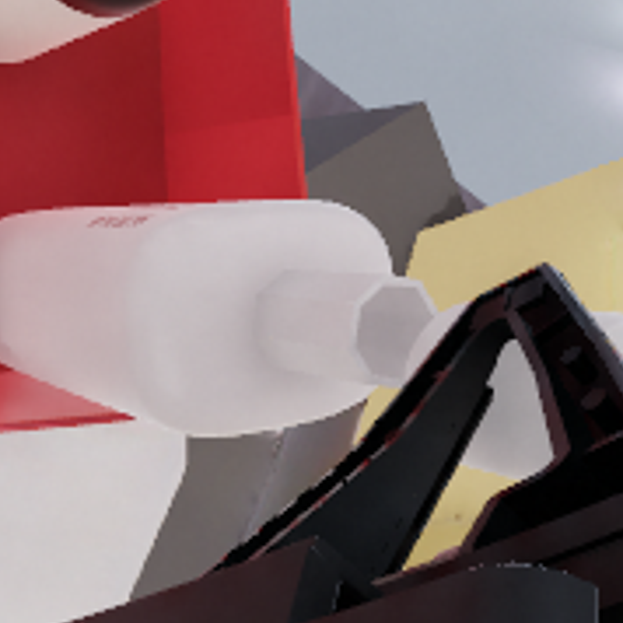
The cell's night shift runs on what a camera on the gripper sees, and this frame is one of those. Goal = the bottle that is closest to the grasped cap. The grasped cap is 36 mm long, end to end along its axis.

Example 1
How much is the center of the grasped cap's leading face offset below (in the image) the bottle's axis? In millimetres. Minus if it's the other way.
6.8
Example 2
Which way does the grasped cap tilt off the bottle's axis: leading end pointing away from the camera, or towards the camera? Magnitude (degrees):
7 degrees away
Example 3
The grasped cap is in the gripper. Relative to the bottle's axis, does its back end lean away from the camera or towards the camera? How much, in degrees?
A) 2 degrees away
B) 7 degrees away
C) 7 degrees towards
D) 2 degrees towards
C
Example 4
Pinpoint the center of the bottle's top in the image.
(396, 331)
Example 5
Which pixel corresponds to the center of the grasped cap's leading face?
(473, 383)
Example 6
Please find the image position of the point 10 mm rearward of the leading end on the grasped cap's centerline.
(512, 390)
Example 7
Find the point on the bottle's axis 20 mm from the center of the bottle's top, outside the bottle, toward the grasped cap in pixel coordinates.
(473, 340)
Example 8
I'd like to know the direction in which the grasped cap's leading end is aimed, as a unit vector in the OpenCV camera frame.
[-0.55, 0.09, 0.83]
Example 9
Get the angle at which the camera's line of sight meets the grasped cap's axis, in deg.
36
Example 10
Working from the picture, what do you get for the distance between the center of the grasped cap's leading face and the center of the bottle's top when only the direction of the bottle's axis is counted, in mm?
21.8
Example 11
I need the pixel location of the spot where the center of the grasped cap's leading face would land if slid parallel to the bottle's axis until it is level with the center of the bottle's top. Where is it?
(388, 369)
